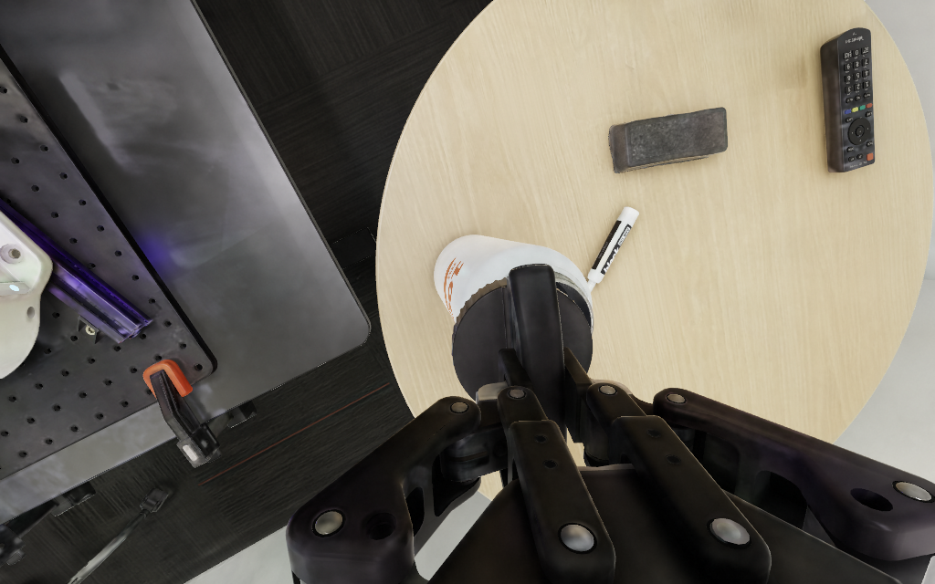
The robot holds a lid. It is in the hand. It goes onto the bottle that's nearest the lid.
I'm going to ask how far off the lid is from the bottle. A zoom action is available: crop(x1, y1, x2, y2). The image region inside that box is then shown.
crop(360, 210, 650, 500)
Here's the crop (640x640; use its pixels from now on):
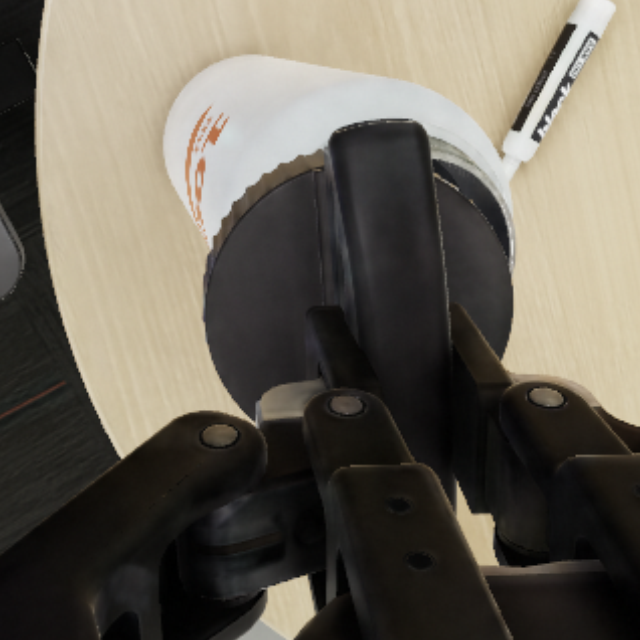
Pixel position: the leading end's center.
(344, 284)
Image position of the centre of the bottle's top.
(415, 259)
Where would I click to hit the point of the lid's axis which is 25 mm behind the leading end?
(363, 319)
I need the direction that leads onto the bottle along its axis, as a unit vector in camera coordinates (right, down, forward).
[-0.18, -0.18, 0.97]
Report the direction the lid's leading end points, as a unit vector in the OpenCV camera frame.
[-0.04, -0.18, 0.98]
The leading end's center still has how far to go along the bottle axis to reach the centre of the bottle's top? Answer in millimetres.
15.9 mm
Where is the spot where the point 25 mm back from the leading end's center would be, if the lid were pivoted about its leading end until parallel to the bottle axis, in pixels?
(378, 318)
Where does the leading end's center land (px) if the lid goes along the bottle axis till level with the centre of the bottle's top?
(326, 266)
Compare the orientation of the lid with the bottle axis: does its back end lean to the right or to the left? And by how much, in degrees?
8° left
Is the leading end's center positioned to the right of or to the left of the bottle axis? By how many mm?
24.2 mm left
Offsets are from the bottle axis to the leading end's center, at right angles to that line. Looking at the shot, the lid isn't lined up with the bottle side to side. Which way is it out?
Left
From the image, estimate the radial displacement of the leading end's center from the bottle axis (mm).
24.2
